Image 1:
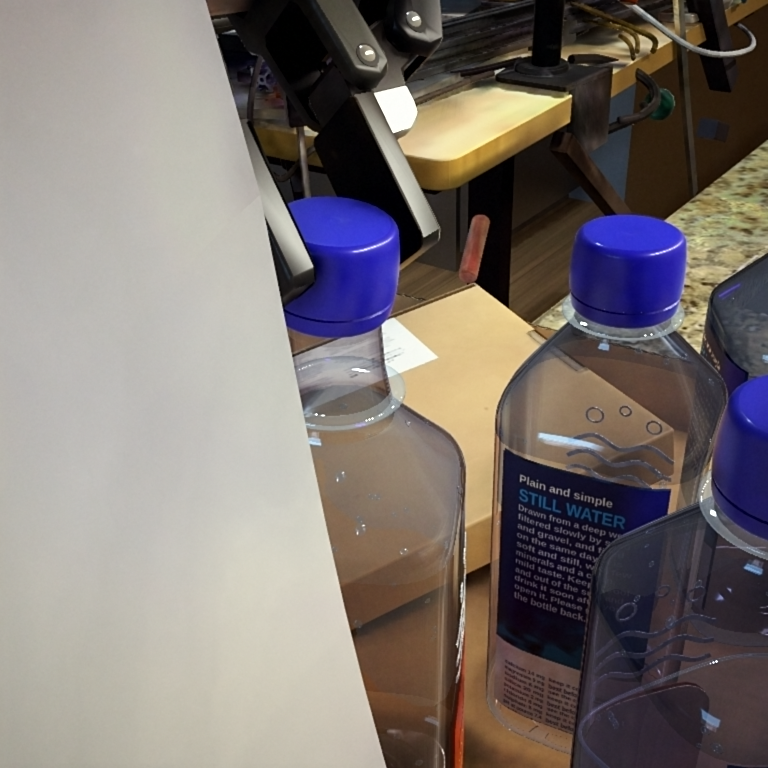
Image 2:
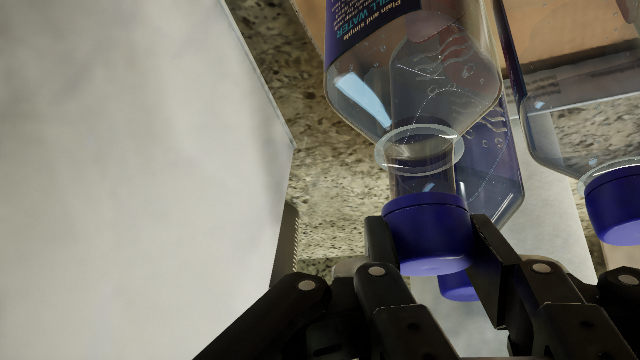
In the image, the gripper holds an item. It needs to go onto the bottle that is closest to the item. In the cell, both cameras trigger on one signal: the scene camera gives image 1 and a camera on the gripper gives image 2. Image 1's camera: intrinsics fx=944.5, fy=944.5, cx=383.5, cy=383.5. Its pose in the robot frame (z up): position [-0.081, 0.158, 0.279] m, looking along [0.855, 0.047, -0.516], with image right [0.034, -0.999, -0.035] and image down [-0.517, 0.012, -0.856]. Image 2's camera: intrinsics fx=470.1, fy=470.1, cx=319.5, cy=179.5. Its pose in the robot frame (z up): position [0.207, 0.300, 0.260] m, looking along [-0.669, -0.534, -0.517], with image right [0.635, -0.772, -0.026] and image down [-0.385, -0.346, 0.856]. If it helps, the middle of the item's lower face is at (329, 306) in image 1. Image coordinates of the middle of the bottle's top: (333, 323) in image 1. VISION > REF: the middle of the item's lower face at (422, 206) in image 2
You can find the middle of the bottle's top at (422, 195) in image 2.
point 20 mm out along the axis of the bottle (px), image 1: (327, 244)
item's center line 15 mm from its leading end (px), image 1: (332, 248)
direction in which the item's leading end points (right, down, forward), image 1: [-0.08, 0.82, 0.57]
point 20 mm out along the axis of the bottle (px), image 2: (428, 247)
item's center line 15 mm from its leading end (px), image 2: (427, 248)
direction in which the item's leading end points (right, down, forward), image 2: [-0.02, -0.91, 0.41]
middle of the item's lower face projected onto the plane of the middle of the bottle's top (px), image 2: (421, 194)
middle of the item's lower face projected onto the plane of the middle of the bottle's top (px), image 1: (330, 324)
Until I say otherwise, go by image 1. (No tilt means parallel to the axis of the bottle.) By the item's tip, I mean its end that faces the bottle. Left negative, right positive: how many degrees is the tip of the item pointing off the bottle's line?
-6.3°
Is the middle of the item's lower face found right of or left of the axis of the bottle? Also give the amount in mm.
left, 1 mm
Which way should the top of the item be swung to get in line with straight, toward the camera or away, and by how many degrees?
Away from the camera, 4.5°
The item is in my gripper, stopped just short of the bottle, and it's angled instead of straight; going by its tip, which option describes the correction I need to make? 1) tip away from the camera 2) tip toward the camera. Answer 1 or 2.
2
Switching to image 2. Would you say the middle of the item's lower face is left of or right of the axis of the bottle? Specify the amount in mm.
left, 1 mm
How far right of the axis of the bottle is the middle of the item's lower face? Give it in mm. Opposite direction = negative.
-1
